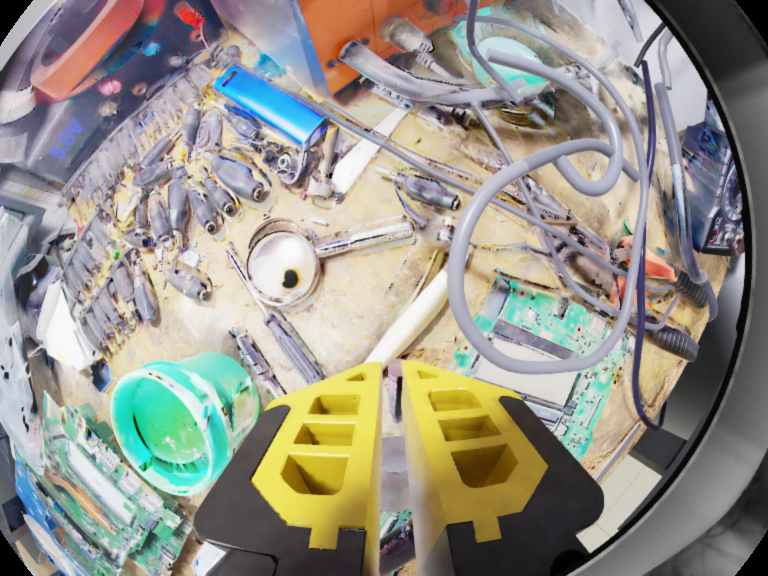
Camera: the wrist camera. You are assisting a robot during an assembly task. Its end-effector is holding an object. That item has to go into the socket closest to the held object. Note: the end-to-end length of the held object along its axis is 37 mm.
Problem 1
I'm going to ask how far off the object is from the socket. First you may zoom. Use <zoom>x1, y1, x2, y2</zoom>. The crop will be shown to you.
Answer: <zoom>340, 330, 480, 470</zoom>
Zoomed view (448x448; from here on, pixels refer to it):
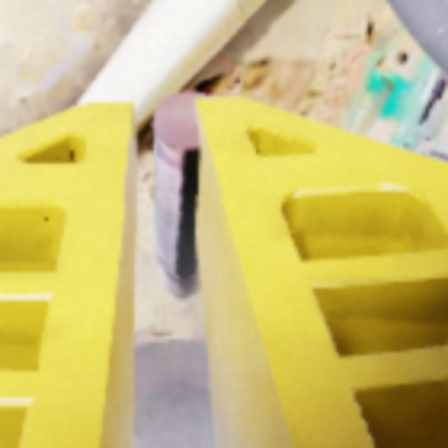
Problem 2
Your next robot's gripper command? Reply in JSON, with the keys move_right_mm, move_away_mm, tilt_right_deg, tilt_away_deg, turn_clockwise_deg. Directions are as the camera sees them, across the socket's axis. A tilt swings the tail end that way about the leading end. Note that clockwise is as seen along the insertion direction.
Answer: {"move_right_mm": 1.0, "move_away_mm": -9.2, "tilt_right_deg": 1, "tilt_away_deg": 10, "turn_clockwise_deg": 0}
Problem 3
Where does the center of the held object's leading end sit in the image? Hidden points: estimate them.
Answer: (182, 293)
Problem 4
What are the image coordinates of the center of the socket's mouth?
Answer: (178, 419)
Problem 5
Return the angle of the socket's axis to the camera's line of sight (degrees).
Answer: 29
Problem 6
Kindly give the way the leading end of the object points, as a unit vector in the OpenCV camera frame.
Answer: [0.01, 0.77, 0.64]
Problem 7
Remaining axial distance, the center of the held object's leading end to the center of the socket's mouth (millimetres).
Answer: 15.4 mm
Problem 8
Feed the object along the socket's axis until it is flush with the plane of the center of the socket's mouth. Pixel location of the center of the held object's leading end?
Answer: (177, 359)
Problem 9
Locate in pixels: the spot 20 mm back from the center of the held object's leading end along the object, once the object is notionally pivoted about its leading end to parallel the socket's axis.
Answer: (191, 186)
